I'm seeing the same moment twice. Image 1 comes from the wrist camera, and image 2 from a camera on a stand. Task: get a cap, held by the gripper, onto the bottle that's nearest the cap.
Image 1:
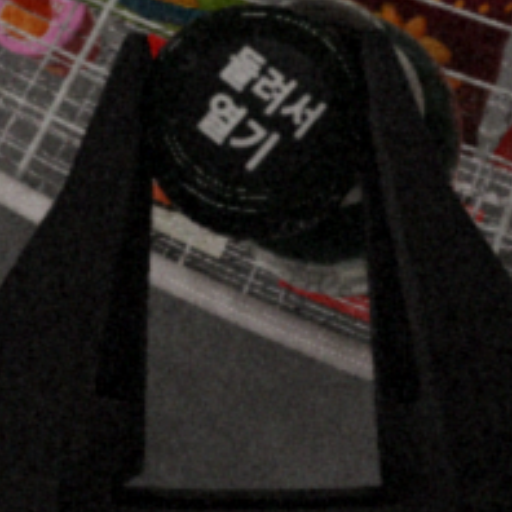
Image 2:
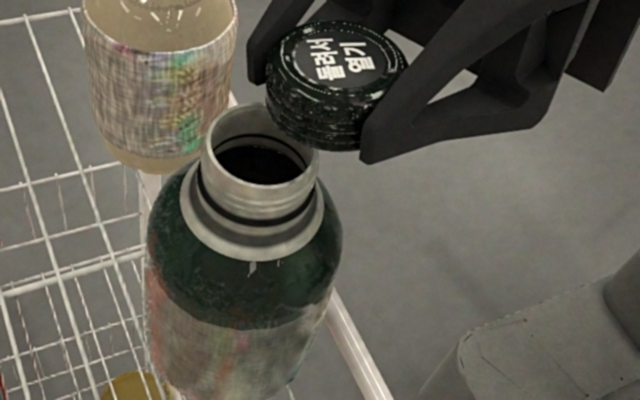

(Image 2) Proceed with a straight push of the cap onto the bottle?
Not yet. Swing the cap's upper end 6 degrees right and 4 degrees to the near side, pivoting on its bottom. Move the cap 16.5 mm left and 9.2 mm to the near side. Then slide it straight on.
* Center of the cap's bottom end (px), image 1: [255, 134]
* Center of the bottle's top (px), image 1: [314, 67]
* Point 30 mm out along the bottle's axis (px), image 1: [301, 4]
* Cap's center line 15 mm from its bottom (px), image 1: [254, 109]
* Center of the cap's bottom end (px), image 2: [333, 105]
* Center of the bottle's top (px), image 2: [263, 143]
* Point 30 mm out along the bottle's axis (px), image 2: [278, 65]
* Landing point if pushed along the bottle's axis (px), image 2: [325, 134]
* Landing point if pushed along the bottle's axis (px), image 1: [264, 151]
